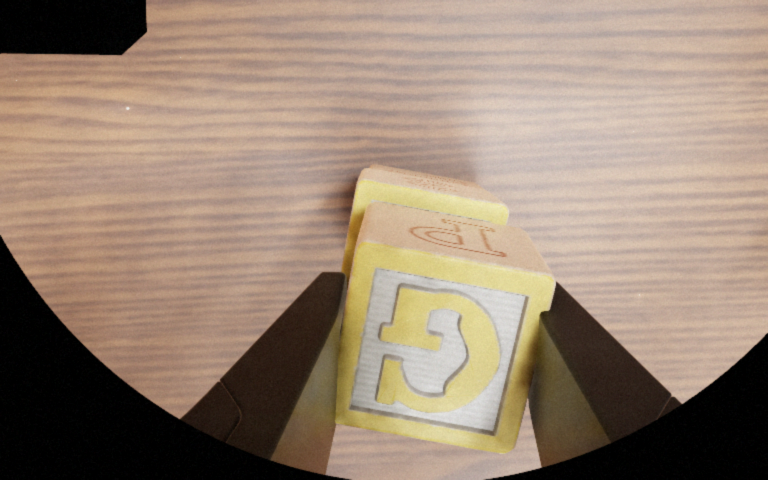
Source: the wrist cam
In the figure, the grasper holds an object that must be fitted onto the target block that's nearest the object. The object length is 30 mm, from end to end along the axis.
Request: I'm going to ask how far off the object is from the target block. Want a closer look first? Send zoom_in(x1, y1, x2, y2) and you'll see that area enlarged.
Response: zoom_in(260, 110, 630, 480)
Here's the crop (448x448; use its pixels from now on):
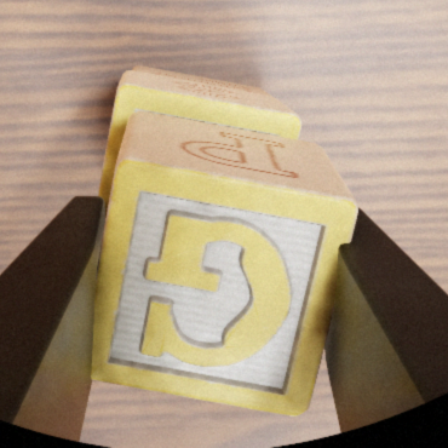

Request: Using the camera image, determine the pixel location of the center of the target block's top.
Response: x=193, y=190

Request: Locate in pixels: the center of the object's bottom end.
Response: x=208, y=218

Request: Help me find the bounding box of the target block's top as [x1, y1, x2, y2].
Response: [84, 79, 305, 296]

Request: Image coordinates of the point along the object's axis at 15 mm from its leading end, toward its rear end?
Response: x=211, y=251

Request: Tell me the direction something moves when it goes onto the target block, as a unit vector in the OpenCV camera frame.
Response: [0.00, -0.16, 0.99]

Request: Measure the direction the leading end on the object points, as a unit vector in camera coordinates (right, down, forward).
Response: [0.03, -0.24, 0.97]

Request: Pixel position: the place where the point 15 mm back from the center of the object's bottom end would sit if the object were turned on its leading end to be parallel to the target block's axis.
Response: x=215, y=243

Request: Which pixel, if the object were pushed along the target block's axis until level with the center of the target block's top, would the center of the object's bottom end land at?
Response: x=206, y=211

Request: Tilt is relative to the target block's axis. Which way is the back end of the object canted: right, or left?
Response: It's canted left.

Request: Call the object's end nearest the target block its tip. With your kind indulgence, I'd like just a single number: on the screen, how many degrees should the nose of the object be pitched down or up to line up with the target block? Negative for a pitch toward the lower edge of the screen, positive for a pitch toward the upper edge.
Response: -5°

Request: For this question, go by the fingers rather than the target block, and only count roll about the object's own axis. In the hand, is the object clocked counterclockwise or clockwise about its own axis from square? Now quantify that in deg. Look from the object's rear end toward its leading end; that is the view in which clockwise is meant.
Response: 9° clockwise

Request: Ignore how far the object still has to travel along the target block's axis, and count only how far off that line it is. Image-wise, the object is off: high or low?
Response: Low

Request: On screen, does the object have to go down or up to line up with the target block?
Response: Up

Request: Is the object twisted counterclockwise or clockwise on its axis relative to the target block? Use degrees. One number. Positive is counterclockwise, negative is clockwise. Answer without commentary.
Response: 0

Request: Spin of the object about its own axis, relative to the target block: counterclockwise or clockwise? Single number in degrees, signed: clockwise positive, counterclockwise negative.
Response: 0
